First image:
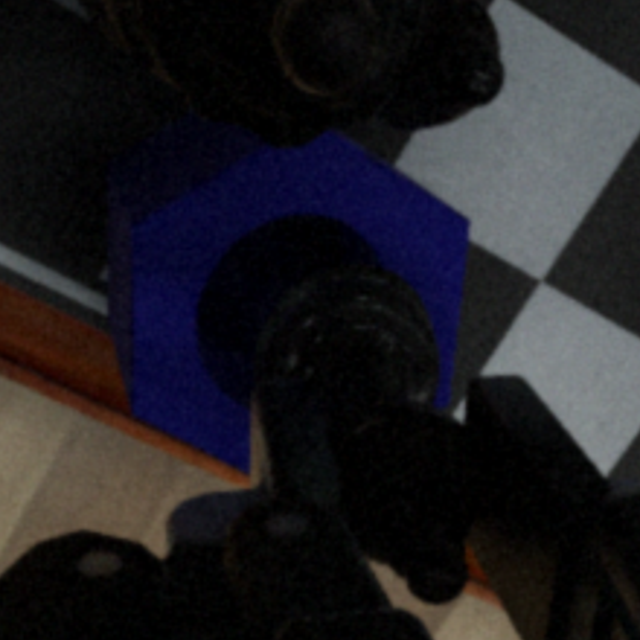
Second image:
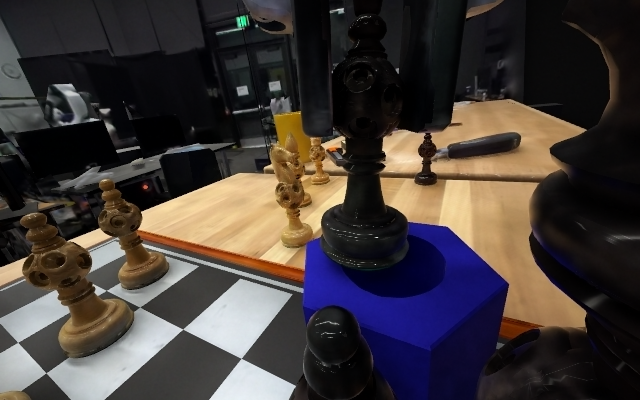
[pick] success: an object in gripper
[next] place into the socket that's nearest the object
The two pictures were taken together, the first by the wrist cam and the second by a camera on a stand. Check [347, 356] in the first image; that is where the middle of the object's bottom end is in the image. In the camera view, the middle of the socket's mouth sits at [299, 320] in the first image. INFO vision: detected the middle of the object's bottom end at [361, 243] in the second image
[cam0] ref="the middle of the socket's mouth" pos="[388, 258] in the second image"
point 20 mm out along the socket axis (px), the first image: [328, 362]
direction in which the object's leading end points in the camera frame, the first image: [-0.05, -0.48, 0.88]
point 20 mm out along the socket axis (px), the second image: [387, 198]
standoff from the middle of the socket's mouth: 3 mm
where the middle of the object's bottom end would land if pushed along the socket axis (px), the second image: [361, 251]
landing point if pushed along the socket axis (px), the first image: [343, 350]
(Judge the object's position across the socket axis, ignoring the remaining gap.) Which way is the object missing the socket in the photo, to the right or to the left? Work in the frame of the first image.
It's missing it to the right.
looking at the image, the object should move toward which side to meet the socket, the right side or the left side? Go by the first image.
the left side
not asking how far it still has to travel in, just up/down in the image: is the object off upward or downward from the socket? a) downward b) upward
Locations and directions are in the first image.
a
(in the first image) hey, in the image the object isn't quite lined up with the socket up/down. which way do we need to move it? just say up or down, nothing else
up
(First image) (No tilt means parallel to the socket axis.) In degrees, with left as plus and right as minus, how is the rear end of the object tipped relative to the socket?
+5.5°
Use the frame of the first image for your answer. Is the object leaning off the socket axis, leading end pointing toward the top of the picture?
yes
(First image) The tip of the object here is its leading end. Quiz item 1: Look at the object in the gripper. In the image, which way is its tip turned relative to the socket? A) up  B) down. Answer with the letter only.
A
